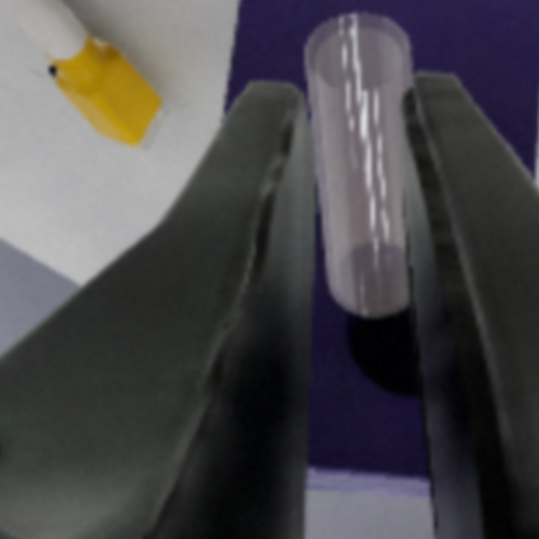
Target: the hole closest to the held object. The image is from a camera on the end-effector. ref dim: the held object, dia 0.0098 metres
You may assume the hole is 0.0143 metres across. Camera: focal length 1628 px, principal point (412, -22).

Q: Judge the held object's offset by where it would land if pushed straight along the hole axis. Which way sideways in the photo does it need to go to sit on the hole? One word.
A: right

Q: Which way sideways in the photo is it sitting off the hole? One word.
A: left

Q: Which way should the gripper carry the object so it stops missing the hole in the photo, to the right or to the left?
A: It should carry it to the right.

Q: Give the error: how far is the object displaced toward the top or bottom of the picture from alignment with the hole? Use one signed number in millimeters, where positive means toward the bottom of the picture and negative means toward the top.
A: -4.1 mm

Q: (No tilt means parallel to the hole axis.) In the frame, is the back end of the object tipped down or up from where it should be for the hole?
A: up

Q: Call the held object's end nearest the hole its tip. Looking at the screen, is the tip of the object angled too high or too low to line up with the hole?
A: Too low

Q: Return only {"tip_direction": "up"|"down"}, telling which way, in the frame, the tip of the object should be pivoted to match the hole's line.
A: {"tip_direction": "up"}

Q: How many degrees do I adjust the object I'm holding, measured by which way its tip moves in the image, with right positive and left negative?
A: -3°
